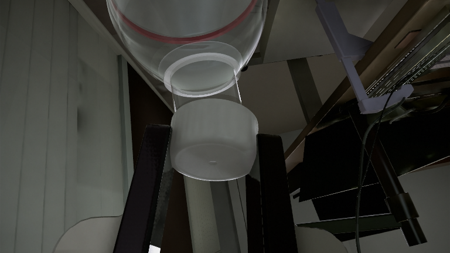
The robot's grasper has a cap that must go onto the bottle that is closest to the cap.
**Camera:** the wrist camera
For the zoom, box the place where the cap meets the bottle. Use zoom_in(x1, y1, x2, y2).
zoom_in(110, 0, 330, 220)
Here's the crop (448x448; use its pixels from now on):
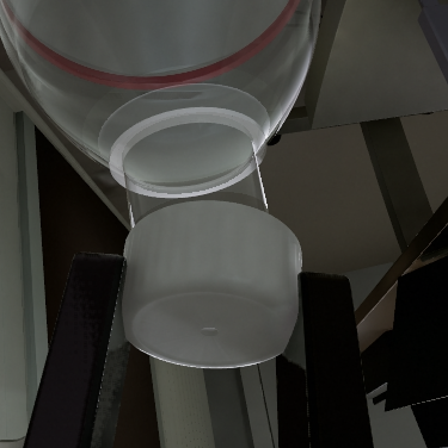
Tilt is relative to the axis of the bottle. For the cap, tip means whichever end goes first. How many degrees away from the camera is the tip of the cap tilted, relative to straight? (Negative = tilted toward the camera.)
15°
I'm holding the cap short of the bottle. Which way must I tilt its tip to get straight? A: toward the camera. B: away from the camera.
A
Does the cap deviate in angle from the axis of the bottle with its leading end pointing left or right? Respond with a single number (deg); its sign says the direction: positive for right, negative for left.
11
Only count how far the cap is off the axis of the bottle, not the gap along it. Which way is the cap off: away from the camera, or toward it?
toward
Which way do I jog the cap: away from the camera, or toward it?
away
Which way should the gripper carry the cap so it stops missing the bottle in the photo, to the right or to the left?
It should carry it to the left.
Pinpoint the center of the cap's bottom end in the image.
(213, 258)
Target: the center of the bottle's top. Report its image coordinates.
(189, 162)
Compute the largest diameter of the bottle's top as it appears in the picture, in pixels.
161
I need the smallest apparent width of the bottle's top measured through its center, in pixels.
84
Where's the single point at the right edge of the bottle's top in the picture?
(268, 149)
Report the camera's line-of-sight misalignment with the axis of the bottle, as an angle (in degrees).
59
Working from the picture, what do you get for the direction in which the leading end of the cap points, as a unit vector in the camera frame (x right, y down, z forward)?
[0.02, -0.81, 0.58]
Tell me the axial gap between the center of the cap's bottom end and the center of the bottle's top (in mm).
22
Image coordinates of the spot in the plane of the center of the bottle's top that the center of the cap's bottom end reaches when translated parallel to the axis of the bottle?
(192, 140)
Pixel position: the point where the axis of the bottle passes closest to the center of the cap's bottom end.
(209, 274)
